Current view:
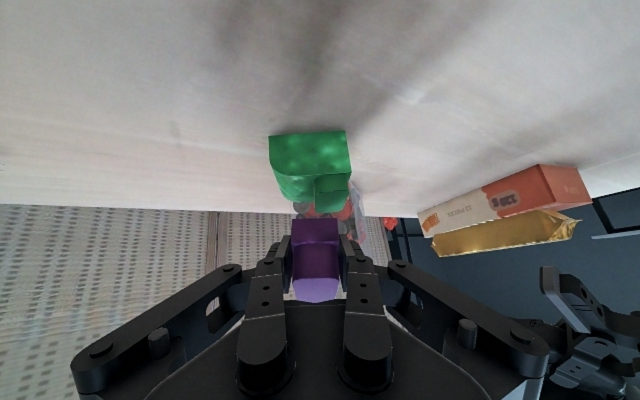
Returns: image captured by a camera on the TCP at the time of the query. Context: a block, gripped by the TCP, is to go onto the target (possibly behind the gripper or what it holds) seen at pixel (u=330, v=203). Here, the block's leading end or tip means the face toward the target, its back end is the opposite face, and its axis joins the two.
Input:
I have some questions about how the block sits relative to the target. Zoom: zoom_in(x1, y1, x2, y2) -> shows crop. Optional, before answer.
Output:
zoom_in(230, 190, 400, 360)
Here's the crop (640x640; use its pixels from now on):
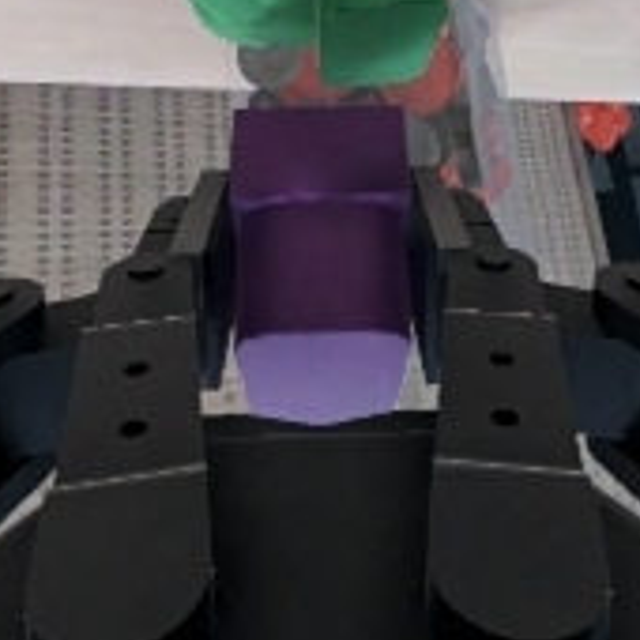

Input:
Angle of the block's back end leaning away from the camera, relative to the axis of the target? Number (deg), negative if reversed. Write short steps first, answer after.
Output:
If it were straight, the block would be seen about 81° from end-on
It's seen about 63° from end-on
Its back end leans 81 - 63 = 18° towards the camera, so its leading end points away from the camera
Answer: -18

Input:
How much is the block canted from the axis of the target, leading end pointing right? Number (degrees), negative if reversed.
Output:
+3

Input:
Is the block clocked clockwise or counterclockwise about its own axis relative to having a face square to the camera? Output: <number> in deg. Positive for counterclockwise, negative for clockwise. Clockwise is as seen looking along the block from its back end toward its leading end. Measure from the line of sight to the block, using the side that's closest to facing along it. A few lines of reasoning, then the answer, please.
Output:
Across its leading end, its midline runs from (246, 190) to (393, 187)
Square to the camera, that would run from (246, 190) to (393, 187)
So it's rolled about 0°
Answer: 0

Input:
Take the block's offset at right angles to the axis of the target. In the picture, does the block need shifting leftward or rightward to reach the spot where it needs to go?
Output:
It needs shifting rightward.

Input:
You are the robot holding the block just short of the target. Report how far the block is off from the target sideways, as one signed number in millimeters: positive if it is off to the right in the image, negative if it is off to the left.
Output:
-15.9 mm
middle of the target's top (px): (378, 50)
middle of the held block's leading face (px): (320, 188)
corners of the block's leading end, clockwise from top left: (232, 107), (404, 103), (385, 249), (256, 252)
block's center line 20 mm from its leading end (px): (322, 282)
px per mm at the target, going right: 4.3
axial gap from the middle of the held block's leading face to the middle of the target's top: 31.9 mm
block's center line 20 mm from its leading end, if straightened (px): (329, 289)
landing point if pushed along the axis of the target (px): (306, 43)
